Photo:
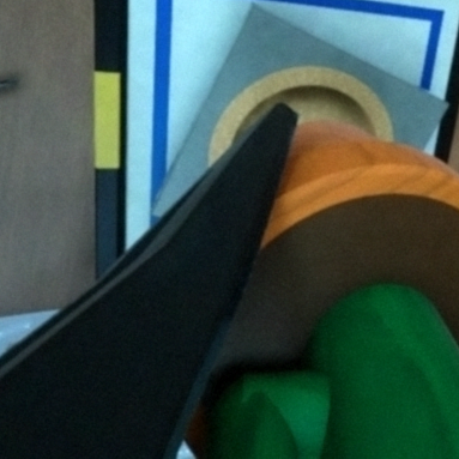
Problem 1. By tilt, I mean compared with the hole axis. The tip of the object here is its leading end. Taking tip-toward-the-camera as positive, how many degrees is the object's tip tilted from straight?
-7 degrees
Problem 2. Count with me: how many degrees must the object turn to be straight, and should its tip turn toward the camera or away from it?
7 degrees, toward the camera.
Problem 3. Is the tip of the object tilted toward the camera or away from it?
away
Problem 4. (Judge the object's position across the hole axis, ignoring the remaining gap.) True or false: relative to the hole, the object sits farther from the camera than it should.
True
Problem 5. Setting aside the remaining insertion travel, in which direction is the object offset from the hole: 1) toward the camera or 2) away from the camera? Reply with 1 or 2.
2
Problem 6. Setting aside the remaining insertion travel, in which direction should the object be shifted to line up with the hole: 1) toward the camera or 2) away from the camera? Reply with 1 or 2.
1
